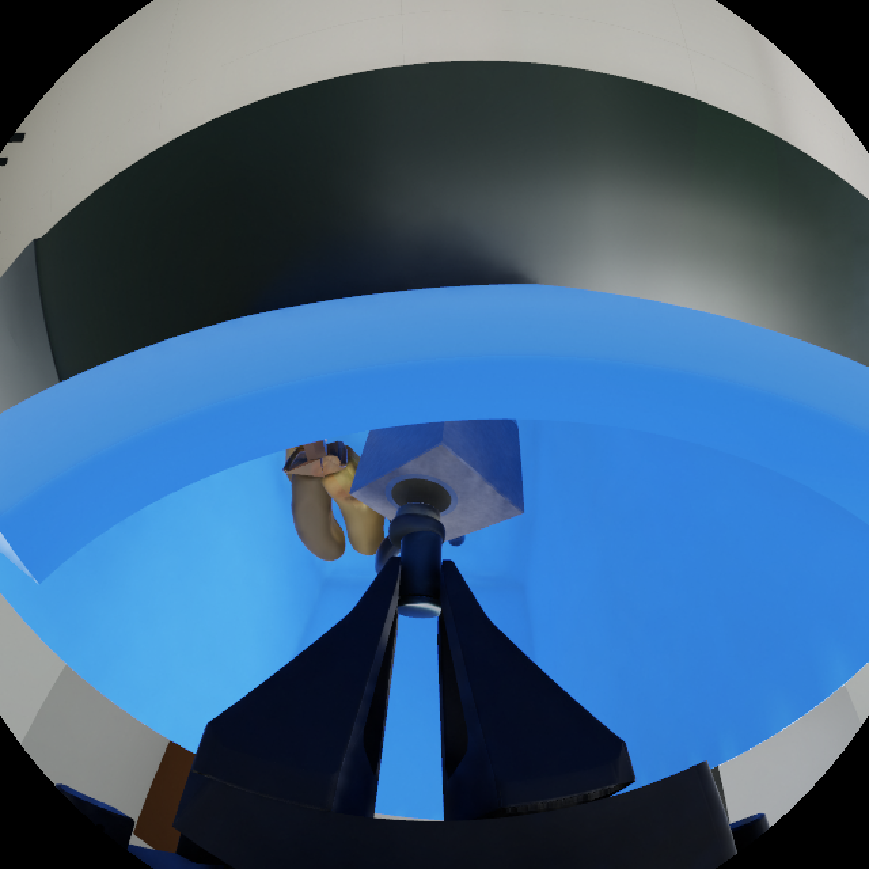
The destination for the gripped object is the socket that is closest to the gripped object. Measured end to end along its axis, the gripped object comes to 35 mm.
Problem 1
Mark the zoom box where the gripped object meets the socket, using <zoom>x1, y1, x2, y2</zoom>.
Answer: <zoom>300, 430, 500, 630</zoom>
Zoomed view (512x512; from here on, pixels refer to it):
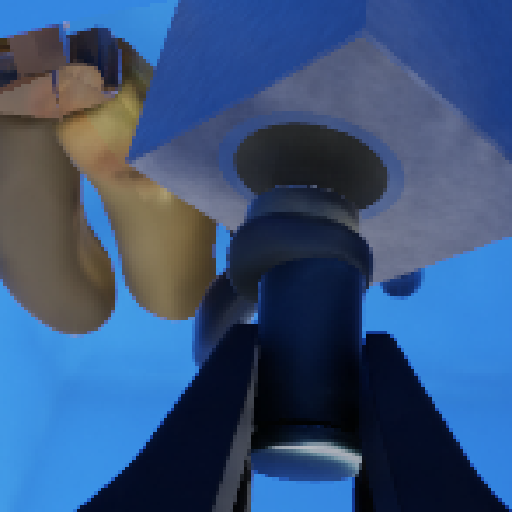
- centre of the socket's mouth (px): (310, 172)
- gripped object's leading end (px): (303, 209)
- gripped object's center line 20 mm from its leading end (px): (294, 348)
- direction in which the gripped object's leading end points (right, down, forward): [0.03, -0.71, 0.71]
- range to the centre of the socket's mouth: 12.5 cm
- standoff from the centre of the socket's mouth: 6.2 mm
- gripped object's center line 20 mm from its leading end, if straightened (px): (281, 346)
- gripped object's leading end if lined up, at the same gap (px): (304, 210)
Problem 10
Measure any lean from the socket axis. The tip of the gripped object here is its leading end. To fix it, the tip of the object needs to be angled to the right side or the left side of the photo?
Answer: It needs to be angled to the right side.
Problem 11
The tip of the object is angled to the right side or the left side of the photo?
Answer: It is angled to the left side.
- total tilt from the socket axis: 4.6°
